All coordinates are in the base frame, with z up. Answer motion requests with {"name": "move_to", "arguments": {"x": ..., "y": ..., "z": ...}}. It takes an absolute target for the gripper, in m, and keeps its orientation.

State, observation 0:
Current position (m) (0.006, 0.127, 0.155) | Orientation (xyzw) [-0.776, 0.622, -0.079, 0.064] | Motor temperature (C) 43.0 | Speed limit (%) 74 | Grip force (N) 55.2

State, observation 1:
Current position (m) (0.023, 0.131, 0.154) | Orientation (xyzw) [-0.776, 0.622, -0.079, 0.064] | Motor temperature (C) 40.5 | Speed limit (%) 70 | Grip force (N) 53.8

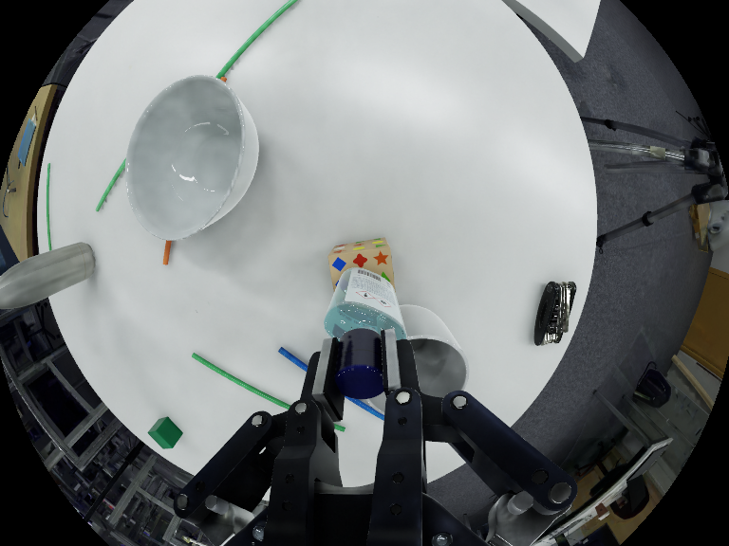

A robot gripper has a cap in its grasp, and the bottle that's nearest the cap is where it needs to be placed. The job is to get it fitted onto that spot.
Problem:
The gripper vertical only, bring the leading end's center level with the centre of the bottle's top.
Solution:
{"name": "move_to", "arguments": {"x": 0.023, "y": 0.131, "z": 0.148}}
